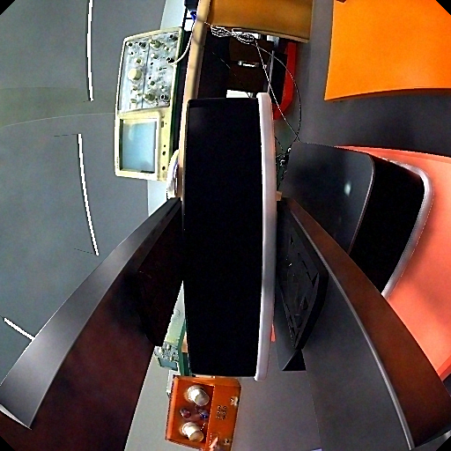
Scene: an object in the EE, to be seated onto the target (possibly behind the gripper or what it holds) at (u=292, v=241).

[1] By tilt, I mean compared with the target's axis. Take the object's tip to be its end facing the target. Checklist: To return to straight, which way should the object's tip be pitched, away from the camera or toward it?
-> The tip should be pitched 2° away from the camera.

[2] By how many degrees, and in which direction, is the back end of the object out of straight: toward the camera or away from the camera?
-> 2°, away from the camera

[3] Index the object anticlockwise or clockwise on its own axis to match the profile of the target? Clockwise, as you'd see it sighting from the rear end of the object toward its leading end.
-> clockwise

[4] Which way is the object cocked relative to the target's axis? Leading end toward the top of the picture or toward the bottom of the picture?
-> up

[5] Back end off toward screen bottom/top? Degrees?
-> Toward screen bottom, 8°

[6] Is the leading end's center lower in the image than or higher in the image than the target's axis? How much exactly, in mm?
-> 0.3 mm higher

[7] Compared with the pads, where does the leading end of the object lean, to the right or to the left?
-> right

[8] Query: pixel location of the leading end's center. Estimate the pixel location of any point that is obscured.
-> [259, 235]

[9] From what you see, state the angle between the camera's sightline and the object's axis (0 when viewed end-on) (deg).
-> 83

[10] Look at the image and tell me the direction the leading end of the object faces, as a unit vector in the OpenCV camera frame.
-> [1.00, 0.00, -0.04]

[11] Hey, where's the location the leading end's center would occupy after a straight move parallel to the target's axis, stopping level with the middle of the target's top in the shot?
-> [292, 240]

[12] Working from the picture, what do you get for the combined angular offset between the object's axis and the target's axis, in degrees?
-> 8
